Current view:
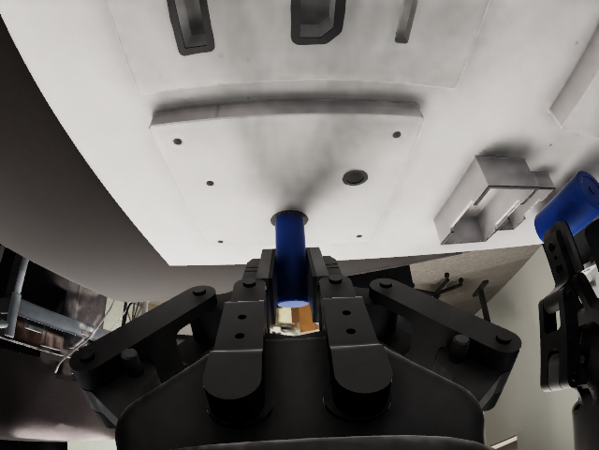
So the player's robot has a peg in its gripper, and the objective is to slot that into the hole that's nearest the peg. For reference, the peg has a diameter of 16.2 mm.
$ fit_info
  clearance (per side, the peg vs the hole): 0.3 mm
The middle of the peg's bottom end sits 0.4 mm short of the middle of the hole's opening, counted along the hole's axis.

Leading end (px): [289, 218]
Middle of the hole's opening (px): [289, 220]
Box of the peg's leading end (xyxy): [275, 211, 303, 225]
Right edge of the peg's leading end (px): [303, 218]
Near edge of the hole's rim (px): [289, 212]
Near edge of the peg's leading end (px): [289, 211]
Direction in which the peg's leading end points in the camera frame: [-0.05, -0.88, 0.47]
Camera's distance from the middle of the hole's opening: 17.6 cm
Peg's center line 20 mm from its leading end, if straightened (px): [290, 251]
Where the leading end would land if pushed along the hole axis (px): [289, 218]
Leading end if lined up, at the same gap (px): [289, 221]

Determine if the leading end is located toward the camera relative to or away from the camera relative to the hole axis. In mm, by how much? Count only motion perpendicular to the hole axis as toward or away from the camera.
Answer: 2.6 mm toward

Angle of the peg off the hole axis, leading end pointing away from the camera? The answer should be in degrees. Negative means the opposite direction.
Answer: -2
